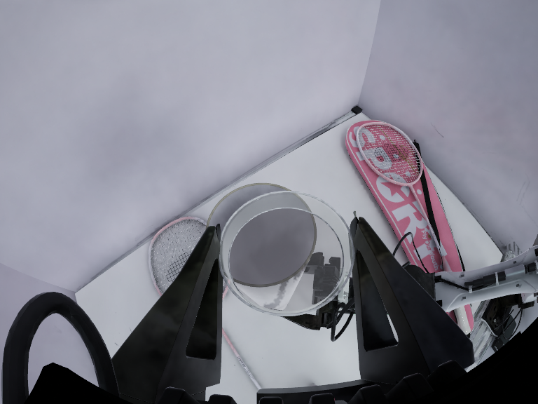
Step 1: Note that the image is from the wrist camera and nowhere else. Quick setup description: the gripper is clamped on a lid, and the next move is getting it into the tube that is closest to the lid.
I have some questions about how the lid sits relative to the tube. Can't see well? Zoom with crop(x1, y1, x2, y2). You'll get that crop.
crop(170, 104, 470, 404)
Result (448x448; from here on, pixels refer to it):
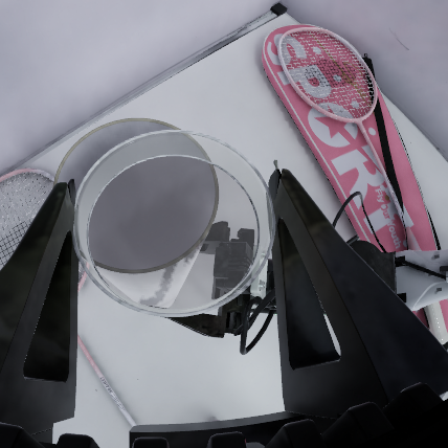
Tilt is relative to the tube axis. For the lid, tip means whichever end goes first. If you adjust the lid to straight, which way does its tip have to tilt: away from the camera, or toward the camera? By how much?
Away from the camera, 6.4 degrees
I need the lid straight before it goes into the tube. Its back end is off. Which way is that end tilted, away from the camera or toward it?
Away from the camera.
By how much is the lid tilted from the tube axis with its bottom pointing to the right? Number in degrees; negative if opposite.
0.5
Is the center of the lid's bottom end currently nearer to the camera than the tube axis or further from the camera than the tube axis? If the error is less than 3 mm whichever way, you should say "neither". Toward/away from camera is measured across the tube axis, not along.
Nearer
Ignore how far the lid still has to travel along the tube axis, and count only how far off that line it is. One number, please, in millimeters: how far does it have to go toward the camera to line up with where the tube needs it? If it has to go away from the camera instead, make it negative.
-18 mm
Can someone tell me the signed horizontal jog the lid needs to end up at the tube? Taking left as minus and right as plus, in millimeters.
-13 mm
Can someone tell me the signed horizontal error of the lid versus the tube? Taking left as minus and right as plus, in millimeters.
+13 mm
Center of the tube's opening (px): (133, 188)
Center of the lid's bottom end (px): (173, 227)
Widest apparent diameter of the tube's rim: 160 px
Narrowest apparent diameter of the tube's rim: 148 px
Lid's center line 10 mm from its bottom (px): (173, 216)
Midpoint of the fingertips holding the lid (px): (172, 189)
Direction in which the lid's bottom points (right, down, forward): [0.06, 0.58, 0.81]
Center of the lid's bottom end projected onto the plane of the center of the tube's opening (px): (172, 231)
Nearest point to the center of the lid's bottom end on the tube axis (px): (132, 183)
